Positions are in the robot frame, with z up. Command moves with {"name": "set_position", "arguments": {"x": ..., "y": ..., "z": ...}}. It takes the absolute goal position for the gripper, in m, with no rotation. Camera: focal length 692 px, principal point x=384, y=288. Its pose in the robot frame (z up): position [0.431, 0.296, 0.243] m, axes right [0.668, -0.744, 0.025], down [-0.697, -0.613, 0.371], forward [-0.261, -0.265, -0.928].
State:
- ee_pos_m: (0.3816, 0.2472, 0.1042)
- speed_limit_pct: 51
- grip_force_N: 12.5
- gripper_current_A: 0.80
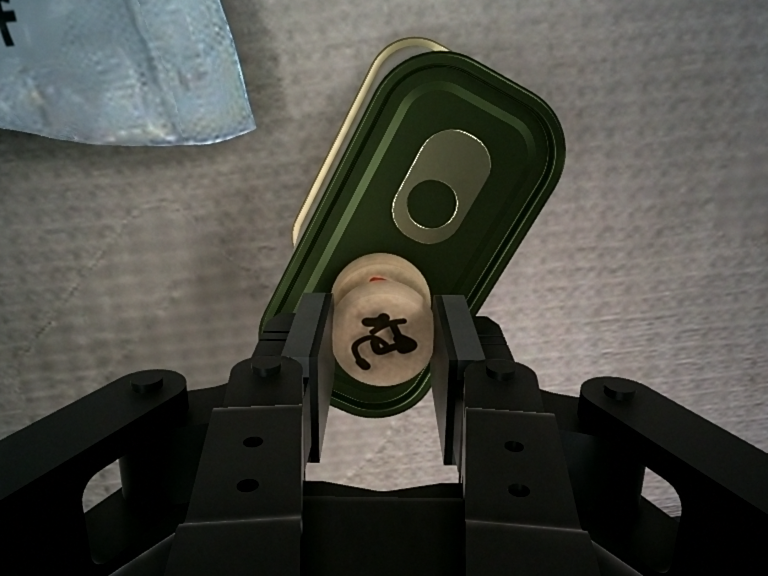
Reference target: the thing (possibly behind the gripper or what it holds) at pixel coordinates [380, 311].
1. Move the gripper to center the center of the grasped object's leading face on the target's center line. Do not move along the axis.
{"name": "set_position", "arguments": {"x": 0.3829, "y": 0.2489, "z": 0.1042}}

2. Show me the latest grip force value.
12.5 N
